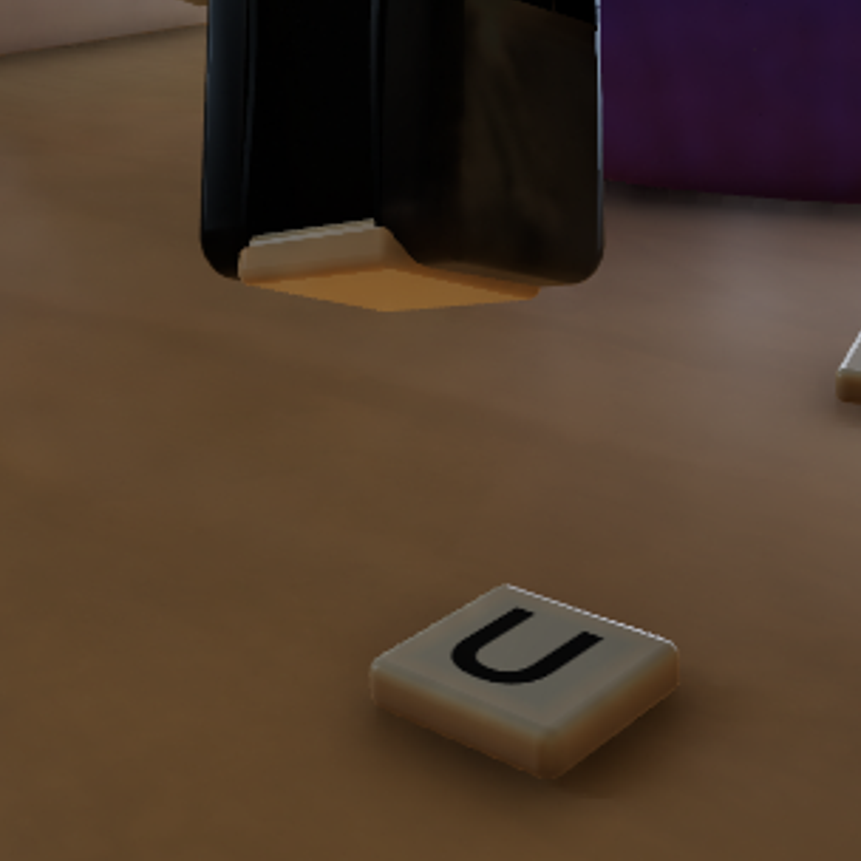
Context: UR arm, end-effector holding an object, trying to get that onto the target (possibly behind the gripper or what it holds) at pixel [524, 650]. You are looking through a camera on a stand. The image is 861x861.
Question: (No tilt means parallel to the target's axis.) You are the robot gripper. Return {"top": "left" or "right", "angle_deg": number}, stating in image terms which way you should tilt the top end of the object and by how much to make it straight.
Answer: {"top": "left", "angle_deg": 4}

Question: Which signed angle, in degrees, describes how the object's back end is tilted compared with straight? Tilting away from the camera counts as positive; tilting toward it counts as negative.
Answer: +25°

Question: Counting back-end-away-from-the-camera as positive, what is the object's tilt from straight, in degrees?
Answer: 25 degrees

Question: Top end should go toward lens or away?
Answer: toward

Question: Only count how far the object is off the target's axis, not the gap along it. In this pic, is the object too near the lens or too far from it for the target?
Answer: Too far

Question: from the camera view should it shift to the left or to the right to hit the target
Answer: to the right
